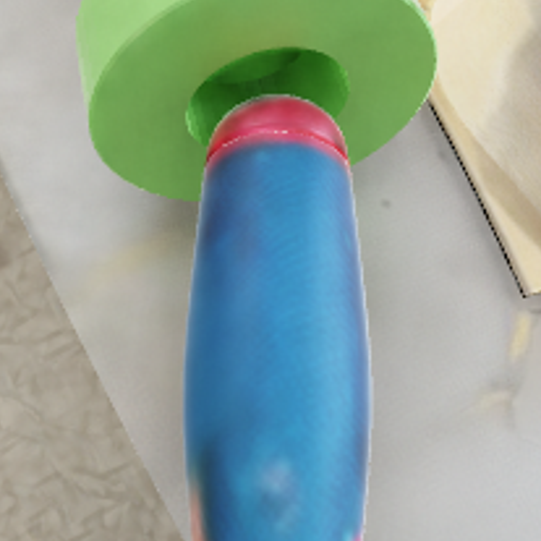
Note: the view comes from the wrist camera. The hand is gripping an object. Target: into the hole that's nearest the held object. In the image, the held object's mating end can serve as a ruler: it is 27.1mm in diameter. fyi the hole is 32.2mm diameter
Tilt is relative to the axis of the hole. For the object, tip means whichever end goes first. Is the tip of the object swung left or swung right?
It's swung right.
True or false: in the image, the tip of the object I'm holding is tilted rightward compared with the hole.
True
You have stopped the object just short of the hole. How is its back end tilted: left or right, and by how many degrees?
Left, 13°
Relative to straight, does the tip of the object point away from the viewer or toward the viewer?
away
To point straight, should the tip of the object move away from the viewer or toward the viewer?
toward
